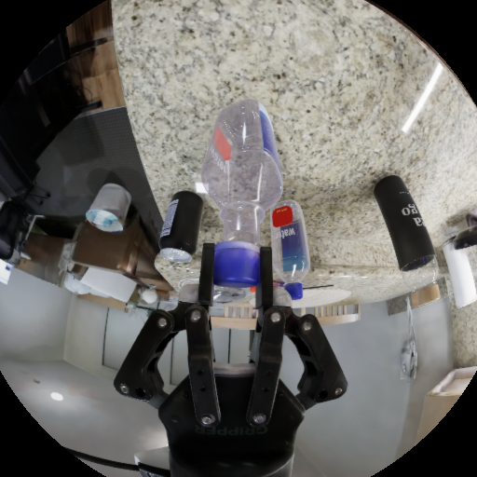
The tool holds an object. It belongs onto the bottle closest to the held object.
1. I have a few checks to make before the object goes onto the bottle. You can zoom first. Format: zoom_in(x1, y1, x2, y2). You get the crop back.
zoom_in(190, 210, 290, 310)
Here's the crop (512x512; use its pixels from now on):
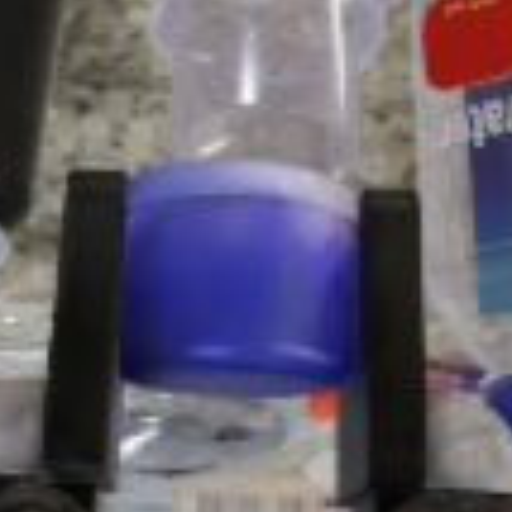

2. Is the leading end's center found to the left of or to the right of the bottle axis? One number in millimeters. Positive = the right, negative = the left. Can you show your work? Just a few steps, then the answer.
Leading end at (237, 203), bottle at (262, 151)
Gap along the axis ≈ 7.3 mm
Pushed straight on, it lands at (240, 152)
Its miss has a component of 22.7 px to the left
Scale that way ≈ 7.72 px/mm
Offset = 22.7 / 7.72 = 2.9 mm
So: -2.9

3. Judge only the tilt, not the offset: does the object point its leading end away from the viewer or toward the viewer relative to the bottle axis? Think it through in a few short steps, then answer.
If it were straight, the object would be seen about 65° from end-on
It's seen about 71° from end-on
Its back end leans 71 - 65 = 6° away from the viewer, so its leading end points toward the viewer
So: toward

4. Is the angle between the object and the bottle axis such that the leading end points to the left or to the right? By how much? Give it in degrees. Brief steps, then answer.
Leading end at (237, 203)
20 mm back along its center line: (231, 358)
If it were straight, that would be at (229, 354)
The difference has a component of 1.8 px to the right
At about 8.39 px/mm, that's 1.8 / 8.39 = 0.2 mm
Its back end leans asin(0.2 / 20) = 1° that way, so its leading end points to the left
So: left, 1°

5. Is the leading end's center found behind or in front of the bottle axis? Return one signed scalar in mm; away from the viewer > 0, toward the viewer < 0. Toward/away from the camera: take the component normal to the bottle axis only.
+0.6
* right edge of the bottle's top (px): (360, 156)
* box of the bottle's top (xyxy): [165, 100, 361, 194]
